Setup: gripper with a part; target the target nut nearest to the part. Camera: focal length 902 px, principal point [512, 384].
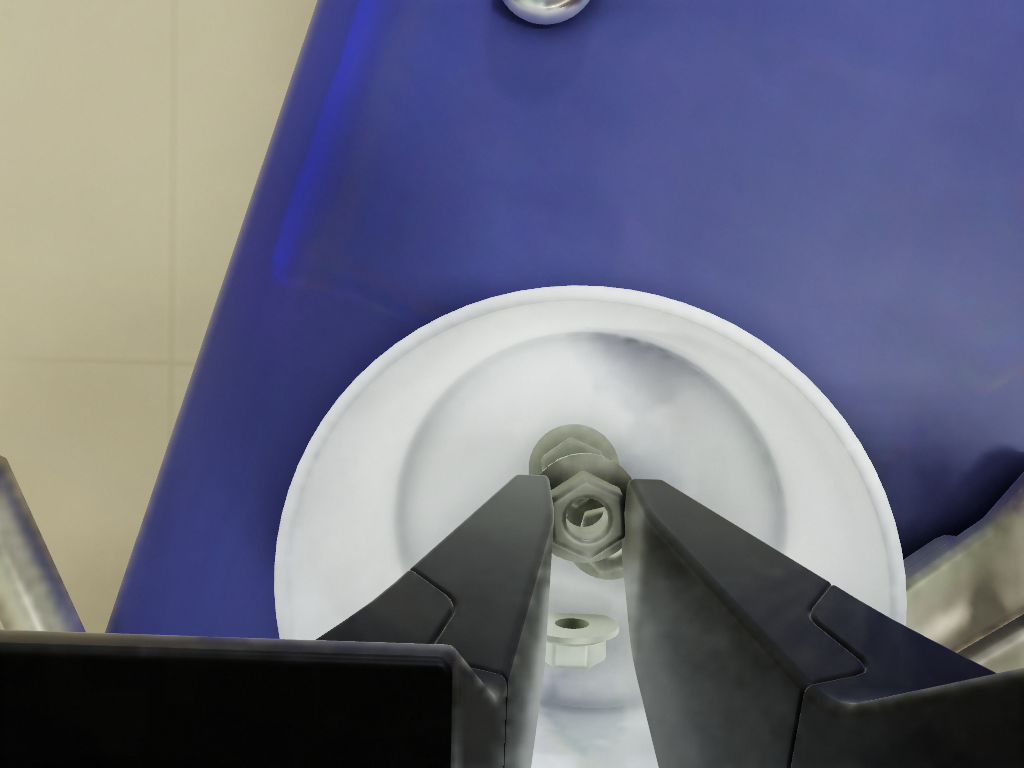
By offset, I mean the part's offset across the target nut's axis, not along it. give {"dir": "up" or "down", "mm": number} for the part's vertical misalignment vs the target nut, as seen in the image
{"dir": "down", "mm": 1.1}
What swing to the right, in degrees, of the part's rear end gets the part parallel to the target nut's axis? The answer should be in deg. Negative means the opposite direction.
-5.9
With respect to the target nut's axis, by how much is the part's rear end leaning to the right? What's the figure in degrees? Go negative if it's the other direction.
5.9
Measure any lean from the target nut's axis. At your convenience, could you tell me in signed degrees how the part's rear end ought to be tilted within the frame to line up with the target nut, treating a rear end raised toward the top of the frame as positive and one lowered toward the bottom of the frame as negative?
+6.1°
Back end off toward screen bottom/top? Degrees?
Toward screen bottom, 6.1°
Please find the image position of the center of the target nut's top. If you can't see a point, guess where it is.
[573, 473]
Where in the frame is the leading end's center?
[583, 506]
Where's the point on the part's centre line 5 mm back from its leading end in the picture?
[587, 518]
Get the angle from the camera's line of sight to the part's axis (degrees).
17.0
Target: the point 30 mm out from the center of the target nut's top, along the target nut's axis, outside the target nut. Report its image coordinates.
[564, 510]
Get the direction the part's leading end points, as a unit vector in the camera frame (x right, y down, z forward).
[0.00, -0.15, 0.99]
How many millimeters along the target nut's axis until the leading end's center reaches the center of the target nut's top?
Unclear when looking along the axis: about 18 to 33 mm. A look from the side would help.
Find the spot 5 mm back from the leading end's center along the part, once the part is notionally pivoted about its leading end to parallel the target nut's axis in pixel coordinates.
[582, 514]
